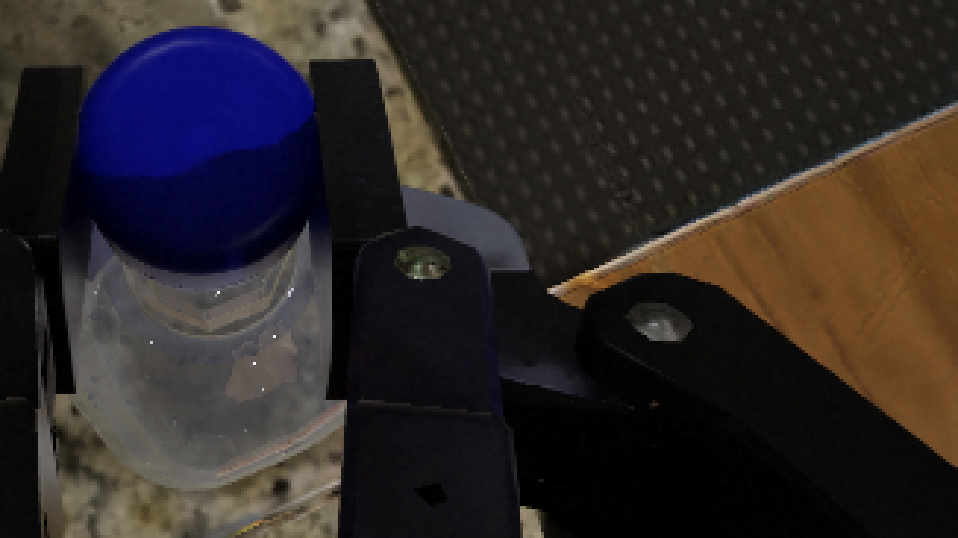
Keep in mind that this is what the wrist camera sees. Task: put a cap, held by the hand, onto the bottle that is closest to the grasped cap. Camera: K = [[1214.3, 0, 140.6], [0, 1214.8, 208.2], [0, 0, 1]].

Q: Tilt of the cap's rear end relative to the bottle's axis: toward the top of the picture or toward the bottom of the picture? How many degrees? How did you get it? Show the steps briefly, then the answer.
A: Lower end at [200, 178]
20 mm back along its center line: [198, 143]
If it were straight, that would be at [194, 142]
The difference has a component of 0.1 px toward the bottom of the picture
At about 8.68 px/mm, that's 0.1 / 8.68 = 0.0 mm
Its rear end leans asin(0.0 / 20) = 0° that way
Answer: 0°

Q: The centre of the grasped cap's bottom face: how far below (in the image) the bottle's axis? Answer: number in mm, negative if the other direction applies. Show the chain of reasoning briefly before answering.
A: Lower end at [200, 178], bottle at [205, 231]
Gap along the axis ≈ 7.5 mm
Pushed straight on, it lands at [202, 190]
Its miss has a component of 41.7 px toward the top of the picture
Scale that way ≈ 7.34 px/mm
Offset = 41.7 / 7.34 = 5.7 mm
Answer: -5.7

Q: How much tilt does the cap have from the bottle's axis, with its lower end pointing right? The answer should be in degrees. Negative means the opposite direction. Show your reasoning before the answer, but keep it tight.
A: Lower end at [200, 178]
20 mm back along its center line: [198, 143]
If it were straight, that would be at [194, 142]
The difference has a component of 4.3 px right
At about 8.9 px/mm, that's 4.3 / 8.9 = 0.5 mm
Its rear end leans asin(0.5 / 20) = 1° that way, so its lower end points left
Answer: -1

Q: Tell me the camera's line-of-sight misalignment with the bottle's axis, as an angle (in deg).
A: 9°
